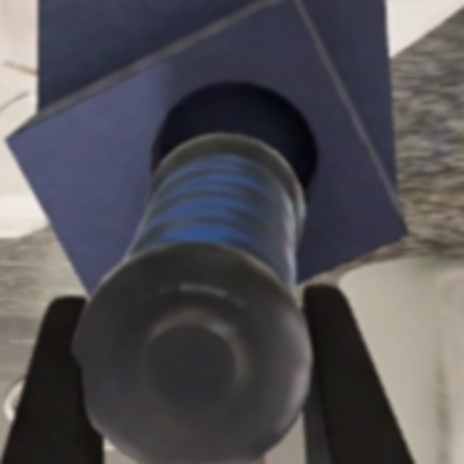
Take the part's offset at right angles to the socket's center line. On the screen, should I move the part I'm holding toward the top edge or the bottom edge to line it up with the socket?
top

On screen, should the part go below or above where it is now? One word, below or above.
above
